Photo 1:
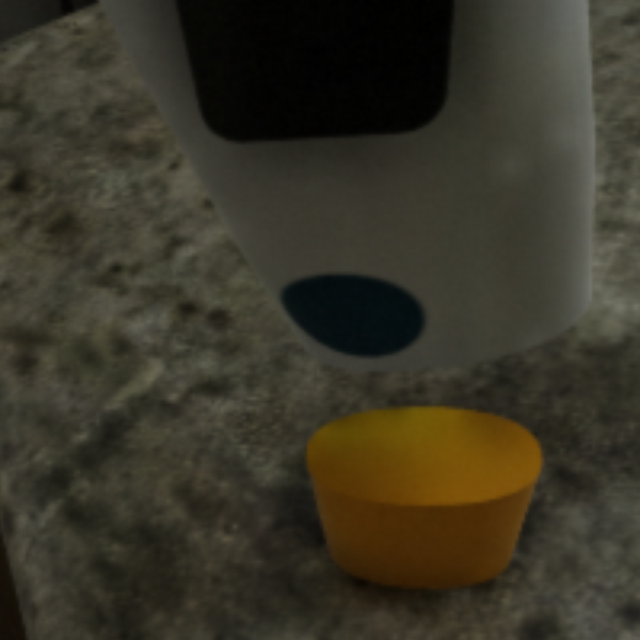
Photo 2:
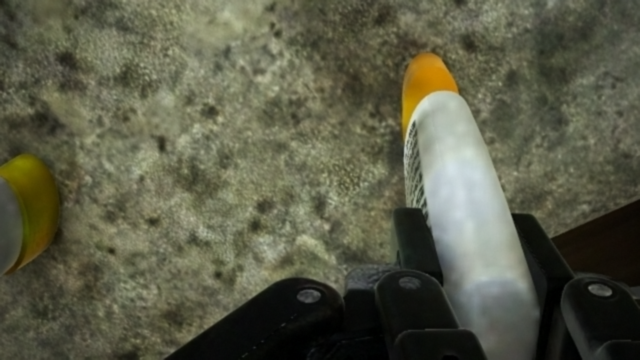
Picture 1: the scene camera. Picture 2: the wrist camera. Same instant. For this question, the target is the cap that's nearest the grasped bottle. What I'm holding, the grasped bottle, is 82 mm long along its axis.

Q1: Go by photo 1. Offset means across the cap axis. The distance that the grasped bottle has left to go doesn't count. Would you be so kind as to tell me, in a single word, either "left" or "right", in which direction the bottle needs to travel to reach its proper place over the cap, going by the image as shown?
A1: left
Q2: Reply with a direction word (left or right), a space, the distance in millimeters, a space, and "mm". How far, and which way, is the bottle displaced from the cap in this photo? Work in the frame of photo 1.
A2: right 1.5 mm
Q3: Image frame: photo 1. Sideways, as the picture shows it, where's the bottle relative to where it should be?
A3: Too far right
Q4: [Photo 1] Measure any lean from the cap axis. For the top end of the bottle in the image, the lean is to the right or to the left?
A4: left
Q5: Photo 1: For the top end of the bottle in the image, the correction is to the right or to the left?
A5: right
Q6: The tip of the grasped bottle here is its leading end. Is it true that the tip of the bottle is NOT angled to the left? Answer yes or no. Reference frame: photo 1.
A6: yes
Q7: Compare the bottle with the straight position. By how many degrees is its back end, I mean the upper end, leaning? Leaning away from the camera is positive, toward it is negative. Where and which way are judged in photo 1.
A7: -4°
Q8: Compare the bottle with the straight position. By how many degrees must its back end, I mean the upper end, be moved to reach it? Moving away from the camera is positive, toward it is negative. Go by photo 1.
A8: +4°
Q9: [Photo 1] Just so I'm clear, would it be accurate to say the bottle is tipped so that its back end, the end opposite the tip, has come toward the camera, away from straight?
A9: Yes
